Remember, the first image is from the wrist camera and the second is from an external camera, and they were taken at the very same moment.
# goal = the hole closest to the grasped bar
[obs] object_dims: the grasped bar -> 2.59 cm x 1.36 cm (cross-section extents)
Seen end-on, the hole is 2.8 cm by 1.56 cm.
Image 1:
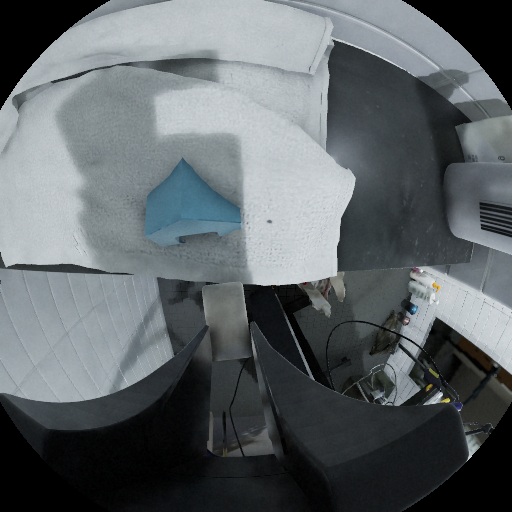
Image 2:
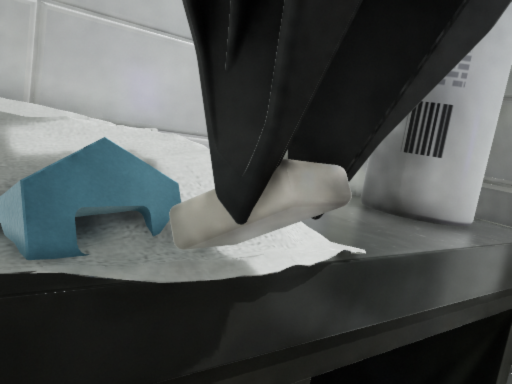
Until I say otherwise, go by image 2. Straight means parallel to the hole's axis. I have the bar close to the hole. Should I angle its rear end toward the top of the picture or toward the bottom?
Bottom
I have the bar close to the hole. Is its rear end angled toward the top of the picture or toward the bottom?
Top
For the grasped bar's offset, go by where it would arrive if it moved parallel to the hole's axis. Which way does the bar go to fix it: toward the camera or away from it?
Toward the camera, 10.6 mm.
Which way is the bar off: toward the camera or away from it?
Away from the camera, 10.6 mm.
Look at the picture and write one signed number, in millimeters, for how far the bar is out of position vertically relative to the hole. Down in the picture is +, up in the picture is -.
+8.8 mm
